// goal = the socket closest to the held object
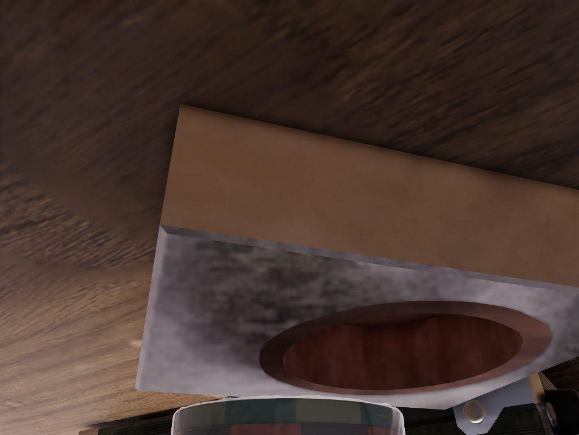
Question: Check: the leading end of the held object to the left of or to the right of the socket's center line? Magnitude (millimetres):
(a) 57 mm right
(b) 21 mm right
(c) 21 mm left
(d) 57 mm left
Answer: c
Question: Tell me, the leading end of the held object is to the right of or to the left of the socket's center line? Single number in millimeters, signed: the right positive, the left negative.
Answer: -21
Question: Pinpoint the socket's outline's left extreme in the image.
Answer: (283, 365)
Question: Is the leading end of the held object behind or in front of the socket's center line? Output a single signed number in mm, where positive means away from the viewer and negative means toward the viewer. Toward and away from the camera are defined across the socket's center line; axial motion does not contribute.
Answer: 0
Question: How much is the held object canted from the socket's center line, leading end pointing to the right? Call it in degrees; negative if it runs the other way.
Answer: 1
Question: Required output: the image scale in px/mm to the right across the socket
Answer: 5.4
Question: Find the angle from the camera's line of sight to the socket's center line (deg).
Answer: 73
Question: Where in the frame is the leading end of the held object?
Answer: (288, 413)
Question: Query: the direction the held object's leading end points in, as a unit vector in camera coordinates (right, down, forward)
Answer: [0.00, -0.86, 0.51]
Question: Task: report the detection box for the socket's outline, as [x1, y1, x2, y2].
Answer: [283, 313, 521, 389]
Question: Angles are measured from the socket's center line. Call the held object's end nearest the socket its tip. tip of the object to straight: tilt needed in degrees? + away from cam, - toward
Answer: +4°
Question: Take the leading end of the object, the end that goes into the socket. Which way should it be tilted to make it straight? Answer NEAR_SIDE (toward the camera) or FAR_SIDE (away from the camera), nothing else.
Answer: FAR_SIDE
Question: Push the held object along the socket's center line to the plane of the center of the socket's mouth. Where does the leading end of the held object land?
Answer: (287, 365)
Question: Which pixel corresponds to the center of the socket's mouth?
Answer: (398, 359)
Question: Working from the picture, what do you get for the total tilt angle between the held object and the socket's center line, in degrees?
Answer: 4
